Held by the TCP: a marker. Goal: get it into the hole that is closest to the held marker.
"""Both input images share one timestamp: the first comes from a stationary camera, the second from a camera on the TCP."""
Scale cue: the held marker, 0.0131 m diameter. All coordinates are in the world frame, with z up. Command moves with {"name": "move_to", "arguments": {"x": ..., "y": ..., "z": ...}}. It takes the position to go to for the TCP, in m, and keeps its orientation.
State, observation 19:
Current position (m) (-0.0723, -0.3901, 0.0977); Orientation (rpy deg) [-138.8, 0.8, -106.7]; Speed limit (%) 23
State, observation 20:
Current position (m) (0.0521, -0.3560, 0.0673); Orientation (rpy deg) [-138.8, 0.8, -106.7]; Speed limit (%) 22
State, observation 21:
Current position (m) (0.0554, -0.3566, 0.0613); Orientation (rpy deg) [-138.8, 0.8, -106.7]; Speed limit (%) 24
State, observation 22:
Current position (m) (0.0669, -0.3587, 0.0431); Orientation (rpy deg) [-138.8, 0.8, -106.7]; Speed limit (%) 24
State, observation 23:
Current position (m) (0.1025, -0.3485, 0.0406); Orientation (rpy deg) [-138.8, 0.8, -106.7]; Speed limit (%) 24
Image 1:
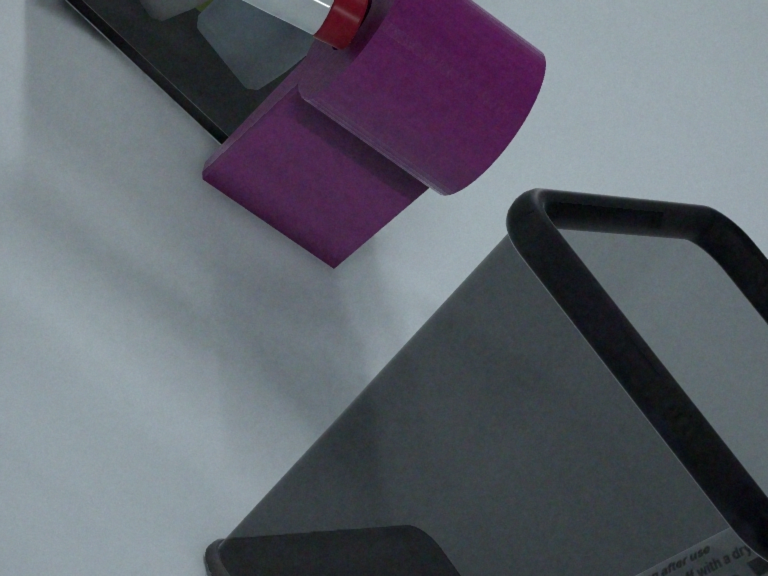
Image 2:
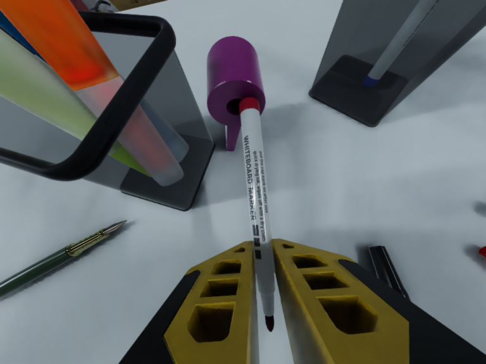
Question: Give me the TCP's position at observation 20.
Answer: (0.0521, -0.3560, 0.0673)
